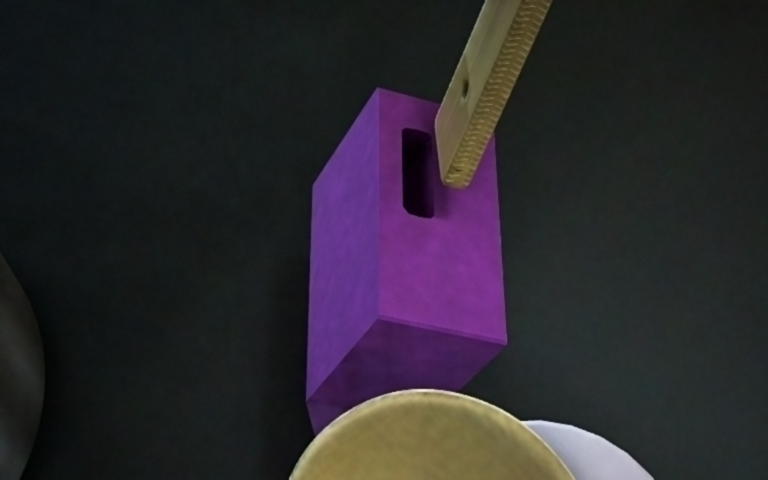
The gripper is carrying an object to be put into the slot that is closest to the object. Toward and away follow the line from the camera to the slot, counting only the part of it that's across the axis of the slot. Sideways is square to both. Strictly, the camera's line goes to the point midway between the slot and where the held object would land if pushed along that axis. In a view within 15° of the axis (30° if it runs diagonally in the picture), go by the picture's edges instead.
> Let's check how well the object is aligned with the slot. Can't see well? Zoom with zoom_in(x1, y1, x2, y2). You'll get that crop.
zoom_in(340, 0, 660, 320)
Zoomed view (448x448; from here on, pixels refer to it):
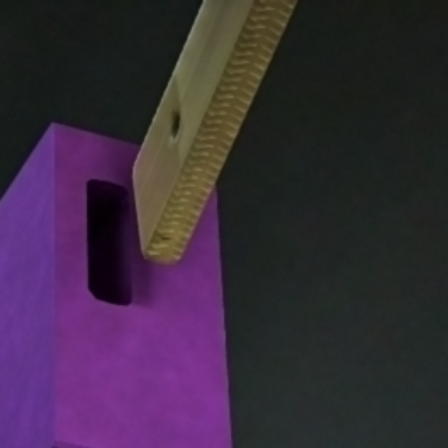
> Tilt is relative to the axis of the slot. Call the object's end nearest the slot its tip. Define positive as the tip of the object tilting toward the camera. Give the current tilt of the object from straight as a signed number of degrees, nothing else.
7.1
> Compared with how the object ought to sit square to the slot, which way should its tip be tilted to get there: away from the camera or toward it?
Away from the camera
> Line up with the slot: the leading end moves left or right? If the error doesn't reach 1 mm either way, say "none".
Left
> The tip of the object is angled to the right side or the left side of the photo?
It is angled to the right side.
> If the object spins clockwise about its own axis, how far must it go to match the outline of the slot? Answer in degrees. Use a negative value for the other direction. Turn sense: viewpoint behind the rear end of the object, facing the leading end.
-1.4
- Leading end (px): (151, 221)
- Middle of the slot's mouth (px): (108, 241)
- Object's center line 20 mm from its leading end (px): (193, 132)
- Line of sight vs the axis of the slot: 42.5 degrees
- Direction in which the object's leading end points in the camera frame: [-0.30, 0.67, 0.68]
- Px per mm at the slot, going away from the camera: 4.4
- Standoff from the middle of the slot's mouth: 8.5 mm
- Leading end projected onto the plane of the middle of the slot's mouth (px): (130, 249)
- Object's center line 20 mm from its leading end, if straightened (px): (206, 152)
